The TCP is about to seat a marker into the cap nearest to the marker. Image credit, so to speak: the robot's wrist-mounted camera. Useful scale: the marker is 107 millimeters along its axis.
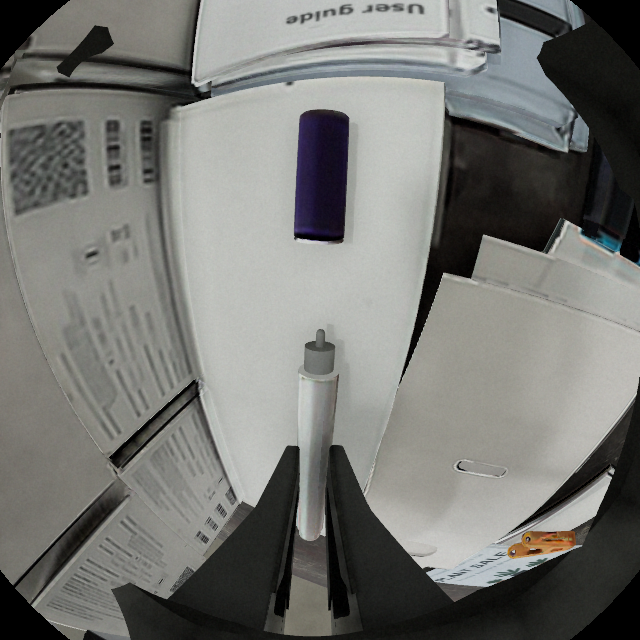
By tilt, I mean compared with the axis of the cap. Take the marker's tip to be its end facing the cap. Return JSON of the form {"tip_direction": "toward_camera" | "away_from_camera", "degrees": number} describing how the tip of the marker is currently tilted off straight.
{"tip_direction": "away_from_camera", "degrees": 13}
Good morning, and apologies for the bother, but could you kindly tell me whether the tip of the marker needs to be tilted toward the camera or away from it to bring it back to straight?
Toward
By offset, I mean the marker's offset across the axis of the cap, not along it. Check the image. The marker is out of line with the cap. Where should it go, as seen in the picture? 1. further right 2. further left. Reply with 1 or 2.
2
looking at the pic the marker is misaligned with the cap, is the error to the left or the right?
to the right
